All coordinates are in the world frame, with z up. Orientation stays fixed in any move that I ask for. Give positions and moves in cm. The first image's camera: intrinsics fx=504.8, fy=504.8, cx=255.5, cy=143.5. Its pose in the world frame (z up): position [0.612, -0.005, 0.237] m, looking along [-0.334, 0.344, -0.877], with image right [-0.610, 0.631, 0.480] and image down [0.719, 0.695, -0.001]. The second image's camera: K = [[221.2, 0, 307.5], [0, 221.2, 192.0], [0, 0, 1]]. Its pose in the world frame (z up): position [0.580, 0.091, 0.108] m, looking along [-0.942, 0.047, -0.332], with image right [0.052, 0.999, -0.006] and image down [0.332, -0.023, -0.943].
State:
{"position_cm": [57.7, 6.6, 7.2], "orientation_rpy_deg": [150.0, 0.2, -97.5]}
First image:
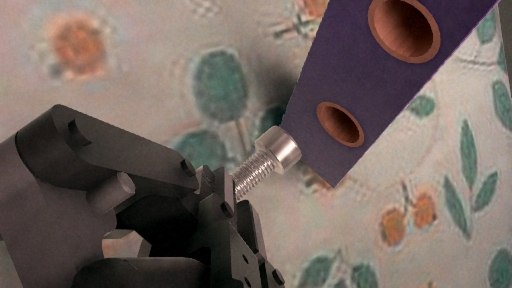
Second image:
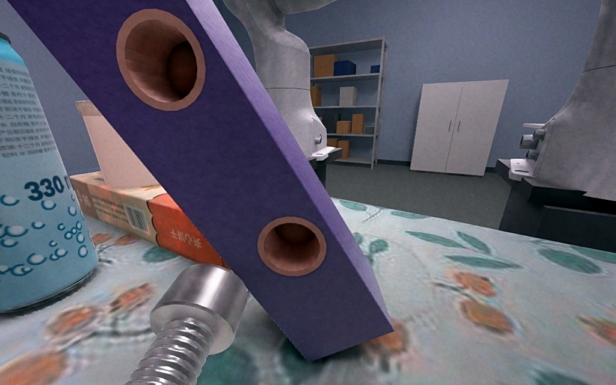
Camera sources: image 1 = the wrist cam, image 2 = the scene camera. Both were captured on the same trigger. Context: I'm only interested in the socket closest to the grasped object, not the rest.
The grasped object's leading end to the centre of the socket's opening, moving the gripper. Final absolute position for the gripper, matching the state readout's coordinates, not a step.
[55.0, 8.4, 6.4]
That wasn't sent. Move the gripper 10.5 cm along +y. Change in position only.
[0.0, 10.5, 0.0]
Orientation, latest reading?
[150.0, 0.2, -97.5]
